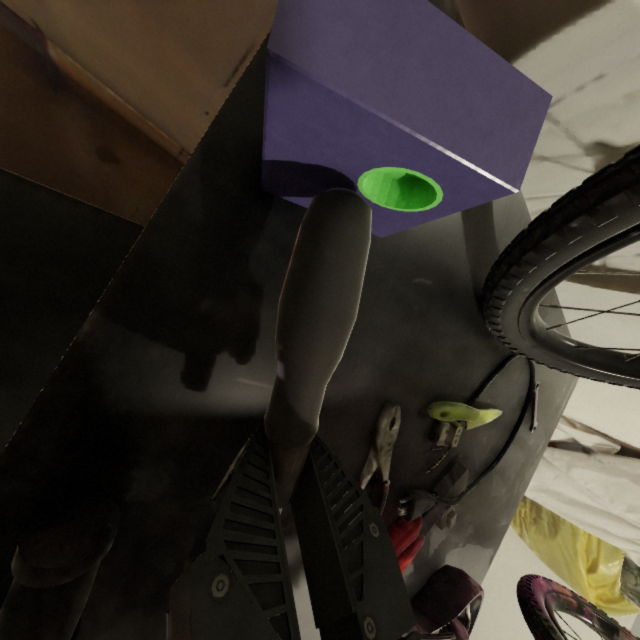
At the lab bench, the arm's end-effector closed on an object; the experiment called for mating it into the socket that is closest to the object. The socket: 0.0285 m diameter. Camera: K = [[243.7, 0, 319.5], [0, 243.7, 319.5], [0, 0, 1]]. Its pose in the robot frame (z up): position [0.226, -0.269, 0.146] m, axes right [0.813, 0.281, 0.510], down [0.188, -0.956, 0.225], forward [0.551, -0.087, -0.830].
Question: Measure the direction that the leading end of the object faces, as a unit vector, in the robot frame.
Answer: [-0.02, 1.00, -0.01]
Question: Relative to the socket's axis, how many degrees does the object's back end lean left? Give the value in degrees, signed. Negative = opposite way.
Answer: -1
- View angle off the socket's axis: 65°
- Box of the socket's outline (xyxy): [362, 171, 436, 209]
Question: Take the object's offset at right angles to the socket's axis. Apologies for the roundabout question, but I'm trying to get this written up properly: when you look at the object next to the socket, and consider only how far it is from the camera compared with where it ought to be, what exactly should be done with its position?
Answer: Move it closer to the camera
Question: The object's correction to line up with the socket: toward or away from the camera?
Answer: Toward
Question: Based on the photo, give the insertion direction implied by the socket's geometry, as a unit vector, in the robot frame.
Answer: [0.00, 1.00, 0.00]
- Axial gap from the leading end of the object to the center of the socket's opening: 5.0 mm
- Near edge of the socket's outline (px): (408, 172)
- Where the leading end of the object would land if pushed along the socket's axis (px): (349, 183)
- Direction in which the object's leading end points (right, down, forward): [0.26, -0.96, -0.09]
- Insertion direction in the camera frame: [0.28, -0.96, -0.09]
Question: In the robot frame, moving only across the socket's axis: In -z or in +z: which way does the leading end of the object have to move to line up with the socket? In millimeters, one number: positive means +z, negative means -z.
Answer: 14.4
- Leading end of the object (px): (345, 195)
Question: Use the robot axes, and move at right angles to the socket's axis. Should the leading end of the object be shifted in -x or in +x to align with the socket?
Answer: +x
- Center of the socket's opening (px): (398, 192)
